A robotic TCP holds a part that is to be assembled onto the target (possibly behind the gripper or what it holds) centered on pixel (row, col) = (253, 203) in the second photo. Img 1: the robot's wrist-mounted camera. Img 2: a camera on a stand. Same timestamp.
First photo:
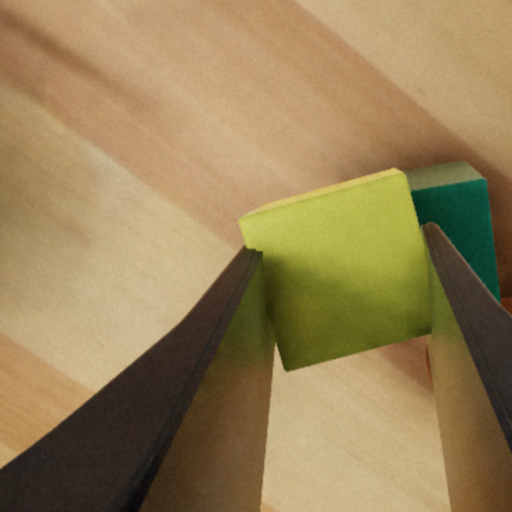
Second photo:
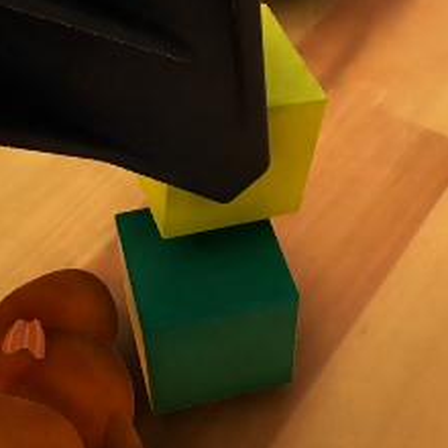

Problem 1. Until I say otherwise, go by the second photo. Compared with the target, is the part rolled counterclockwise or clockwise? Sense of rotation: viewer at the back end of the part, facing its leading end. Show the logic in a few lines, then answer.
Across its leading end, its midline runs from [139, 186] to [272, 162]
Matched to the target, that would run from [137, 180] to [274, 166]
So it's rolled about 6° counterclockwise
Answer: counterclockwise
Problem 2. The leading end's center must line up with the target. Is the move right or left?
left
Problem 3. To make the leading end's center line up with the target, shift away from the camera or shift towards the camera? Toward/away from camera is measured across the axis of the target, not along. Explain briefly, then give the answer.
The second photo: leading end at [207, 173], target at [203, 253]
The first photo: leading end at [347, 249], target at [428, 254]
Let g be the gap along the axis, d the offset away from the second photo's camera, and s the offset to the right in the second photo
s ≈ 1.3 mm
In the second photo it looks 15.8 mm out along the axis: 0.64 g + 0.77 d = 15.8
In the first photo it looks -16.0 mm across the axis (right is positive): -0.92 d + 0.4 s = -16.0
Solving: g = 3.1 mm, d = 18.0 mm
Answer: towards
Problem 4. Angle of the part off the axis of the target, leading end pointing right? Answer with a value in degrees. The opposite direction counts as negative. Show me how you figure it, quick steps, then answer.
Leading end at [207, 173]
10 mm back along its center line: [212, 136]
If it were straight, that would be at [206, 137]
The difference has a component of 6.3 px right
At about 5.21 px/mm, that's 6.3 / 5.21 = 1.2 mm
Its back end leans asin(1.2 / 10) = 7° that way, so its leading end points left
Answer: -7
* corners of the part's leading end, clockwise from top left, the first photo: [263, 204], [396, 167], [430, 293], [300, 328]
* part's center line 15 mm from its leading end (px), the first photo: [345, 261]
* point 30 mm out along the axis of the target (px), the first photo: [446, 302]
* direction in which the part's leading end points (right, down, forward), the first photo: [0.00, -0.16, 0.99]
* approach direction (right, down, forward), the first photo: [-0.01, -0.28, 0.96]
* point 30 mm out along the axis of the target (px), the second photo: [199, 137]
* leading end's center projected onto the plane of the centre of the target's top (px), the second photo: [207, 184]
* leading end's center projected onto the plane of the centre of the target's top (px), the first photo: [348, 245]
